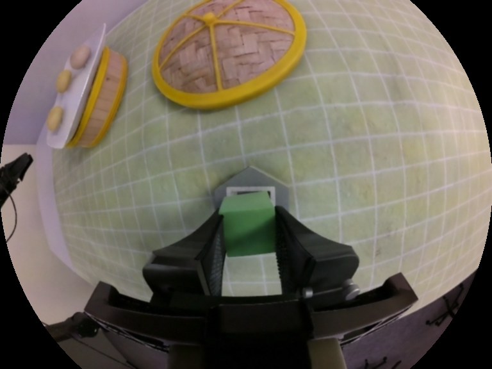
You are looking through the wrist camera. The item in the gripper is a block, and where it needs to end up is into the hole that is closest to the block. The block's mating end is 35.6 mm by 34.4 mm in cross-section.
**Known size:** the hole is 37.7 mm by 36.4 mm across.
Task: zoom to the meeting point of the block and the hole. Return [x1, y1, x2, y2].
[200, 160, 300, 260]
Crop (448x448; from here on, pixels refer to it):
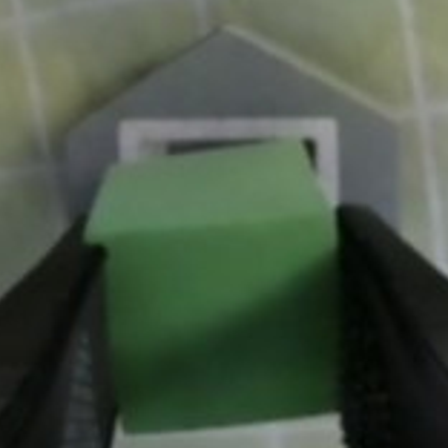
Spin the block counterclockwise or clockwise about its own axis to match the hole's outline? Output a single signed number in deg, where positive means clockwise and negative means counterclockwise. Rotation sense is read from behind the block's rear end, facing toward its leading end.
5
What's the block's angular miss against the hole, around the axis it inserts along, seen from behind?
5 degrees counterclockwise
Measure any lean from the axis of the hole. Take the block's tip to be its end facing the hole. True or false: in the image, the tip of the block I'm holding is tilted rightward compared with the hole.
False
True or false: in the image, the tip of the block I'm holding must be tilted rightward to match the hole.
True
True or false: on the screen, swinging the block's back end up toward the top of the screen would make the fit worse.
False
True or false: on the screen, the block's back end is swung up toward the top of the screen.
False
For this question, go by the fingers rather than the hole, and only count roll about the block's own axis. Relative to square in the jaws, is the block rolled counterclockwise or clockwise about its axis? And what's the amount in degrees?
Counterclockwise, 7°
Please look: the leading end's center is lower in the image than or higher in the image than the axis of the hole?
Higher
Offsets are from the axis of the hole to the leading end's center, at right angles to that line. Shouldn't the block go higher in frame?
No
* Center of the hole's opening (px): (227, 226)
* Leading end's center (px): (215, 237)
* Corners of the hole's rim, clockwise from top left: (135, 139), (317, 137), (319, 312), (144, 305)
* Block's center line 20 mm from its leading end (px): (219, 286)
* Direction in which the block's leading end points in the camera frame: [-0.02, -0.23, 0.97]
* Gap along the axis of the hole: 16 mm
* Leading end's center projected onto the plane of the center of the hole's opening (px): (232, 217)
